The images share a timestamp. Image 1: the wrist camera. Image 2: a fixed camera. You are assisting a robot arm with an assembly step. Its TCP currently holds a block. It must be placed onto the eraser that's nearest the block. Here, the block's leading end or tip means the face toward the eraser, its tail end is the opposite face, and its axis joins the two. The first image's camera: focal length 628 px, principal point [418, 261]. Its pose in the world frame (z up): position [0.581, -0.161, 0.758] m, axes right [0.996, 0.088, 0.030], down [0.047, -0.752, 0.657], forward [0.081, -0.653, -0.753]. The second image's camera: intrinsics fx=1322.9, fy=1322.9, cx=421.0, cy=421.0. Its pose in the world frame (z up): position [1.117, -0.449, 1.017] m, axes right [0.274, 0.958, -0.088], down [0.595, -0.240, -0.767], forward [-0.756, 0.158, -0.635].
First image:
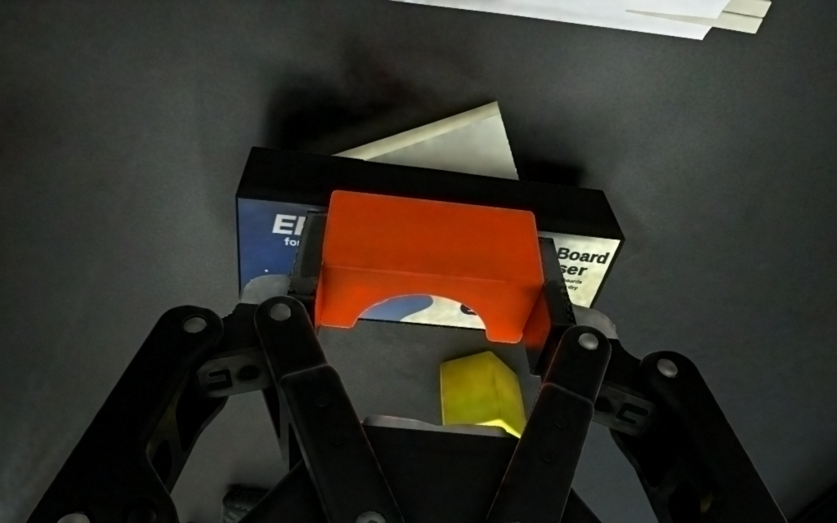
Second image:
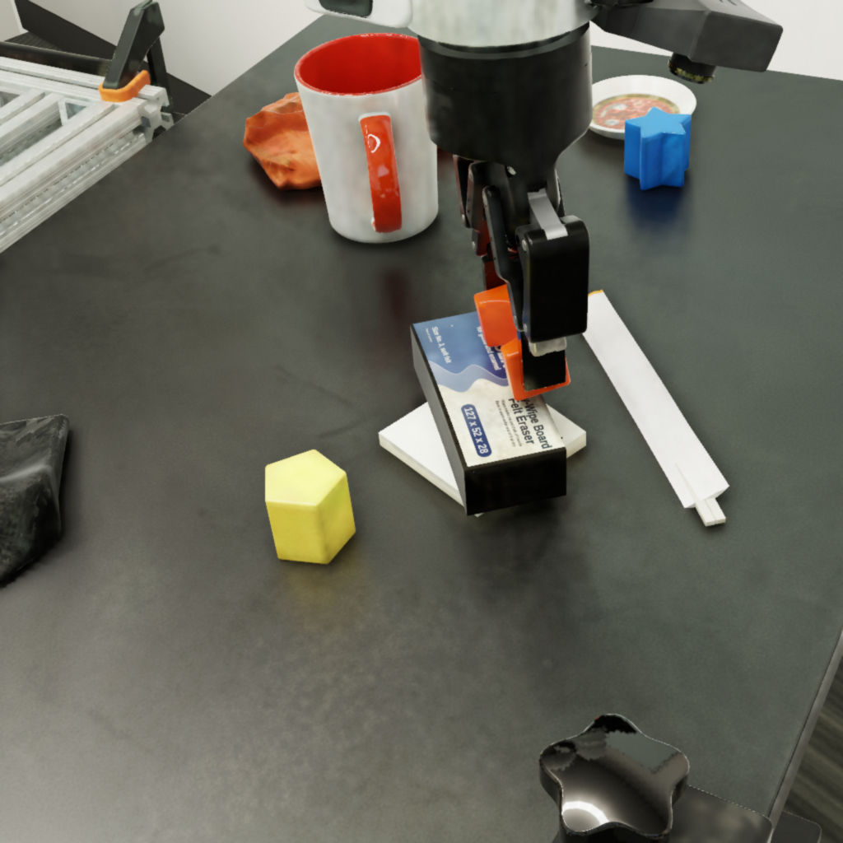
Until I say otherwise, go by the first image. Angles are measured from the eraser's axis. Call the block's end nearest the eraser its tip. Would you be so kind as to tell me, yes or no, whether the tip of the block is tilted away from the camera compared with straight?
No
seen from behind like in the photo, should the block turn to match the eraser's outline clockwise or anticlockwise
clockwise
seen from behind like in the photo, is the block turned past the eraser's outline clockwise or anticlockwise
anticlockwise
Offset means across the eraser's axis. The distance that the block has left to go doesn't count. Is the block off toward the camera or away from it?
toward
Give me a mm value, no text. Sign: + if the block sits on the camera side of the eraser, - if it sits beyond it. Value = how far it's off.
23.6
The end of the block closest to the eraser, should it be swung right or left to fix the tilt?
It should be swung left.
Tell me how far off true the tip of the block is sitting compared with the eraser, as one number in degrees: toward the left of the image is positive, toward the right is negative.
-3°
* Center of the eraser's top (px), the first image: [428, 276]
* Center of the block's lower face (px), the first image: [428, 232]
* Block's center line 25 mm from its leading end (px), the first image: [427, 294]
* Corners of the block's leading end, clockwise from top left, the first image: [332, 186], [535, 209], [511, 272], [329, 254]
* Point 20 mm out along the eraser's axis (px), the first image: [430, 318]
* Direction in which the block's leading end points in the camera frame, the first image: [0.02, -0.74, 0.67]
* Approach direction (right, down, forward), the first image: [-0.03, -0.66, 0.75]
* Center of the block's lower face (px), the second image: [526, 360]
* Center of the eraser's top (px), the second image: [484, 382]
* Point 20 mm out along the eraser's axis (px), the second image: [482, 351]
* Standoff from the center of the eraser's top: 5.4 mm
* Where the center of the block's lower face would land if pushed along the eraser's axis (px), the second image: [526, 369]
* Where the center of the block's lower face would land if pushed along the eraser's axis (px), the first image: [427, 222]
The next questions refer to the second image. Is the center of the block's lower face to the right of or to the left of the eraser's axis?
Right
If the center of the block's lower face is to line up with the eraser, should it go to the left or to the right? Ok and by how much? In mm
Left, 21.8 mm
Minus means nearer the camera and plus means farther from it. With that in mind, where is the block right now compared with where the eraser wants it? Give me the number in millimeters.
+9.1 mm
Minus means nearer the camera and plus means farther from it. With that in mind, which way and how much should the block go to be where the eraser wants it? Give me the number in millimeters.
-9.1 mm
